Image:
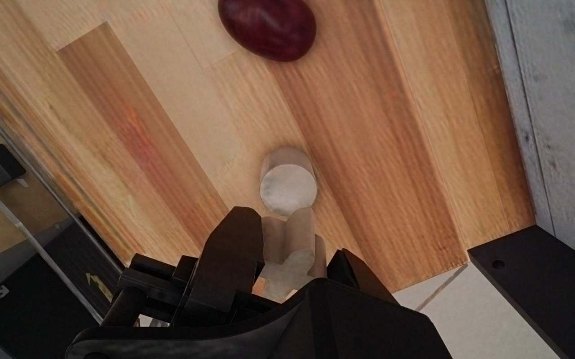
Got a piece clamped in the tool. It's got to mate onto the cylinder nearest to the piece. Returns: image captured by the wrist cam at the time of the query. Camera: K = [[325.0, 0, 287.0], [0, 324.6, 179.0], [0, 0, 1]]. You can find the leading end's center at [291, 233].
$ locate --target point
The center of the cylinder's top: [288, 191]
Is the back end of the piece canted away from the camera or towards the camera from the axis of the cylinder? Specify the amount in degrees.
10° away
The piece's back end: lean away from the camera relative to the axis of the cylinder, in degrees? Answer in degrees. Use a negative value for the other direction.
10
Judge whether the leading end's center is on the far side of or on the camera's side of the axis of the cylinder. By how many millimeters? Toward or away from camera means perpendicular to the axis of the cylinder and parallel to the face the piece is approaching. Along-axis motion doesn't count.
9.9 mm to the far side
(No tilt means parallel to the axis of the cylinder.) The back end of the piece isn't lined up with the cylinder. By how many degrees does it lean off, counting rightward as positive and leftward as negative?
-6°
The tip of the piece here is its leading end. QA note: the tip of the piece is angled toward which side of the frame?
Right
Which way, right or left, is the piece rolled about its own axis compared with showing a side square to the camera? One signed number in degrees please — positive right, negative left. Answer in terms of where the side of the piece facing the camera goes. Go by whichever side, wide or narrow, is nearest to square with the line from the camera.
-22
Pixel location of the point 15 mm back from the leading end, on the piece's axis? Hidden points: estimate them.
[289, 258]
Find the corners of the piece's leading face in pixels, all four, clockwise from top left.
[254, 218], [311, 205], [326, 247], [273, 257]
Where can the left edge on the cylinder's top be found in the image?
[258, 193]
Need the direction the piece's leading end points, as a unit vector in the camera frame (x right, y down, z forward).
[0.06, -0.53, 0.84]
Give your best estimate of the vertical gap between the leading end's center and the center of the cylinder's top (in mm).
23.1
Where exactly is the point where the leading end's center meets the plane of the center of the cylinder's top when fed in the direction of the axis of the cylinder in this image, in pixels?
[289, 209]
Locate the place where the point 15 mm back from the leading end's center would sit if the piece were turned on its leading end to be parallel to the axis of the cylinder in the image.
[292, 253]
